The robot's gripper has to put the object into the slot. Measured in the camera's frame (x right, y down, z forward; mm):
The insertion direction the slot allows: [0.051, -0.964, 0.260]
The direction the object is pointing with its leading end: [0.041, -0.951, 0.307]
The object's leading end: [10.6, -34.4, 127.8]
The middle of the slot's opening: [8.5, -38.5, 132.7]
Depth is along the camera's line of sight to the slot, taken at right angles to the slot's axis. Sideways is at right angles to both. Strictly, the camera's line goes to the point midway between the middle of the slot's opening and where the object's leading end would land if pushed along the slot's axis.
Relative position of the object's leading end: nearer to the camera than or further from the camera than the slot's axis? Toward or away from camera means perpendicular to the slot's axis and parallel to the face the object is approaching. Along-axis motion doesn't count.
nearer
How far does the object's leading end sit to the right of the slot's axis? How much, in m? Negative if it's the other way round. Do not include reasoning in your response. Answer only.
0.0026
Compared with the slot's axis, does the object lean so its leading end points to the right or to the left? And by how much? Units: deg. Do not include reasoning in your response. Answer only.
1 degree left
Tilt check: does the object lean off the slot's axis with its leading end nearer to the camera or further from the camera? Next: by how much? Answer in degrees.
3 degrees further
